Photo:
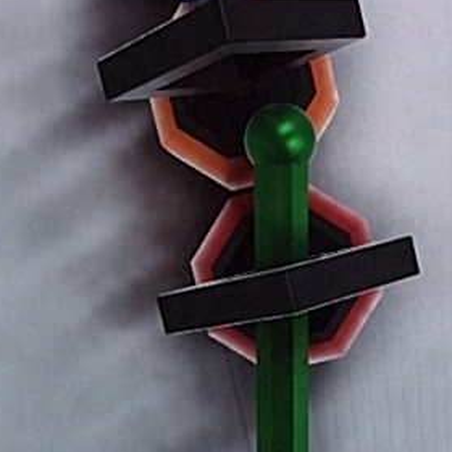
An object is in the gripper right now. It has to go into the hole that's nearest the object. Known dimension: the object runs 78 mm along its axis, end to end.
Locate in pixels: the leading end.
x=280, y=102

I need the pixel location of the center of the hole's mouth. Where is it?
x=236, y=69

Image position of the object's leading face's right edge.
x=312, y=102

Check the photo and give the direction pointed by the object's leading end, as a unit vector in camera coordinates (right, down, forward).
[-0.01, -0.98, -0.19]

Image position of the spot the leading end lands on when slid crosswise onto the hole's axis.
x=244, y=106

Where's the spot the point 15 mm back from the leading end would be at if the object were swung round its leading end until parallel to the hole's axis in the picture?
x=326, y=300

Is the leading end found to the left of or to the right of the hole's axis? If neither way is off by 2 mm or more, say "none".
right

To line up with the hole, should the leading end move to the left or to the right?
left

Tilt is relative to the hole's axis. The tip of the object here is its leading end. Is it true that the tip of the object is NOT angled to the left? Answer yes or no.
yes

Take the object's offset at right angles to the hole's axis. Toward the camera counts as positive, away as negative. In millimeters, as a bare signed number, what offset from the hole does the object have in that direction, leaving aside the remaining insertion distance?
-2.8

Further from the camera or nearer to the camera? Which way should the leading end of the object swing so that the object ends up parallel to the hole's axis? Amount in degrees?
5.0° further

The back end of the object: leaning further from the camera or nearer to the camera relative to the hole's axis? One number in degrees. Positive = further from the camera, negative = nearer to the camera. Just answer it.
5.0

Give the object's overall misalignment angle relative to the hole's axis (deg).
14.1
